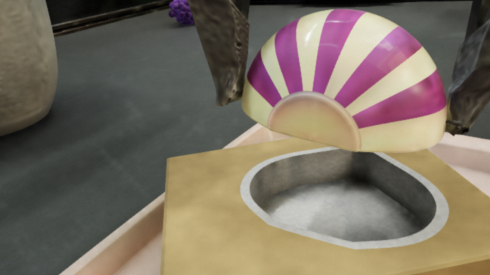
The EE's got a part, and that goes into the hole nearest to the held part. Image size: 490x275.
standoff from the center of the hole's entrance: 25.5 mm
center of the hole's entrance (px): (336, 188)
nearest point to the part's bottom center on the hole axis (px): (337, 116)
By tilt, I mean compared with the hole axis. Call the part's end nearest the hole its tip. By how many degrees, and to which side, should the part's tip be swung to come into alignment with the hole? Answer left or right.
6.8 degrees, right
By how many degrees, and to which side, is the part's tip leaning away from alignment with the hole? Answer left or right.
6.8 degrees, left
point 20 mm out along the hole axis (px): (337, 133)
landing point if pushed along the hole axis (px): (335, 188)
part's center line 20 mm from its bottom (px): (345, 48)
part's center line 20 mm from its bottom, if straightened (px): (336, 48)
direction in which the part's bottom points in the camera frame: [-0.02, 0.90, 0.44]
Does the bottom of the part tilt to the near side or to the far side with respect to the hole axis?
near side
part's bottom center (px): (336, 116)
